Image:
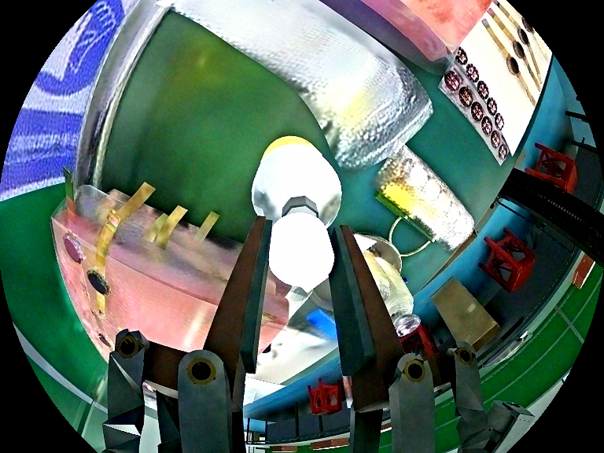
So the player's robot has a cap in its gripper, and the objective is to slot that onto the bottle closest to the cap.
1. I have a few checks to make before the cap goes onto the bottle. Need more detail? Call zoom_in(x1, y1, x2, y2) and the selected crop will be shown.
zoom_in(240, 160, 350, 270)
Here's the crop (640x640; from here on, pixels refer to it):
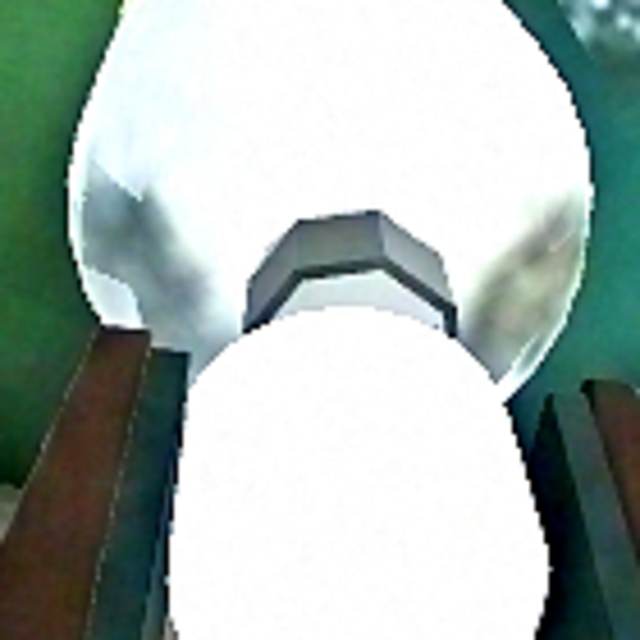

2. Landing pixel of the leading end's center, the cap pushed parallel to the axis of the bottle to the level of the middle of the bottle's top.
[336, 333]

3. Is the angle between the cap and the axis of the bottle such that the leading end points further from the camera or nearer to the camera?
Nearer

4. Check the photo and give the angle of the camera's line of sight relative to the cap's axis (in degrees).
36

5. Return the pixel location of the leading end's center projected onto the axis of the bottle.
[364, 489]

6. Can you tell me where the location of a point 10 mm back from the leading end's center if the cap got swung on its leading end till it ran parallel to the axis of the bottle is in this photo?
[348, 522]

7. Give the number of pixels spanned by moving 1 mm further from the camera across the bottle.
8.8

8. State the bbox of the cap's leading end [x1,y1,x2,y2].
[176, 309, 509, 582]

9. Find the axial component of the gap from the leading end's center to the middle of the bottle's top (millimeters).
24.8

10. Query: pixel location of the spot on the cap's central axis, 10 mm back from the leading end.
[347, 532]

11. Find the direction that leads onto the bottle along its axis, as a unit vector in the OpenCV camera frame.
[-0.04, -0.45, 0.89]

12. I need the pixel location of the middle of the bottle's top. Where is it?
[353, 362]

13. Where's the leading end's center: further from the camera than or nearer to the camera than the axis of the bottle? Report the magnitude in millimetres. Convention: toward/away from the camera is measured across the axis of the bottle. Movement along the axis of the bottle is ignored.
3.4 mm nearer

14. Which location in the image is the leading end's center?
[344, 456]

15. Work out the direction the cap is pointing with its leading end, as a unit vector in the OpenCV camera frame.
[-0.04, -0.54, 0.84]
